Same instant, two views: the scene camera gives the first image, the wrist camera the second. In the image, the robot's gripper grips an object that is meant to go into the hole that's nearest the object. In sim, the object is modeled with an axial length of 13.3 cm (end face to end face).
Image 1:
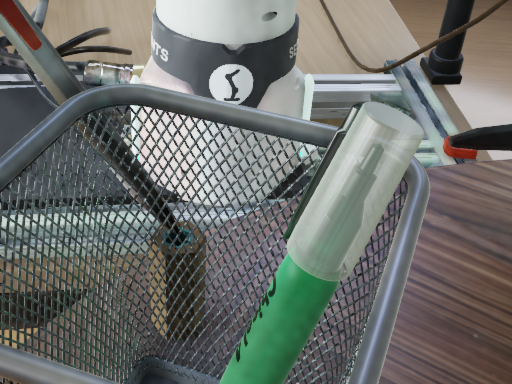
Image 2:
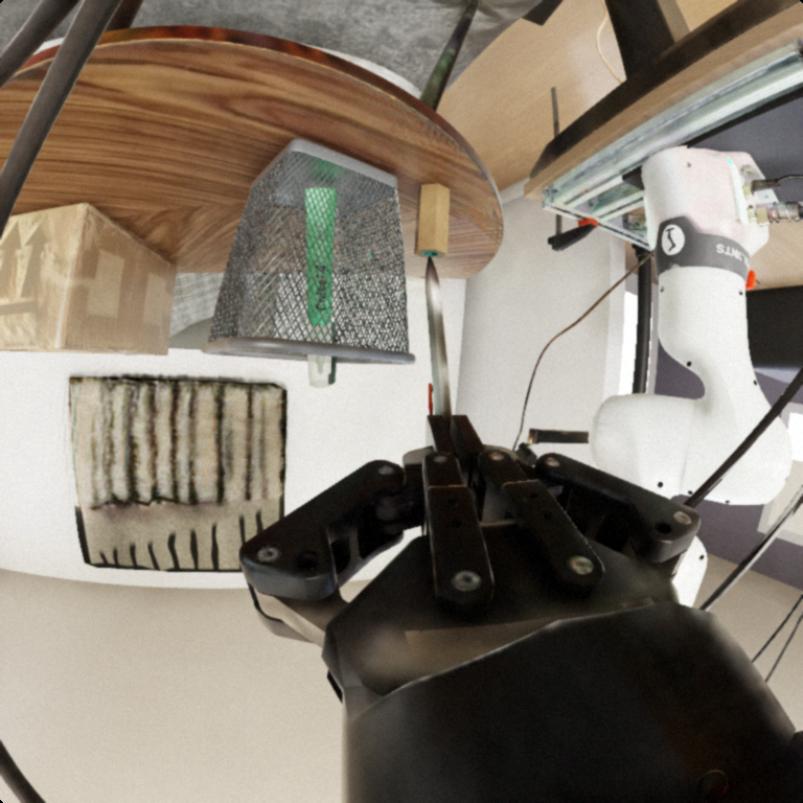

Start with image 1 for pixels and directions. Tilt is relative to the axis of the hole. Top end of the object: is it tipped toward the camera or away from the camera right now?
toward
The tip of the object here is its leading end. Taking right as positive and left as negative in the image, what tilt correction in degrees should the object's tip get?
-29°
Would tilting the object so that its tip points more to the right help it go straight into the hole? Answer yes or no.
no
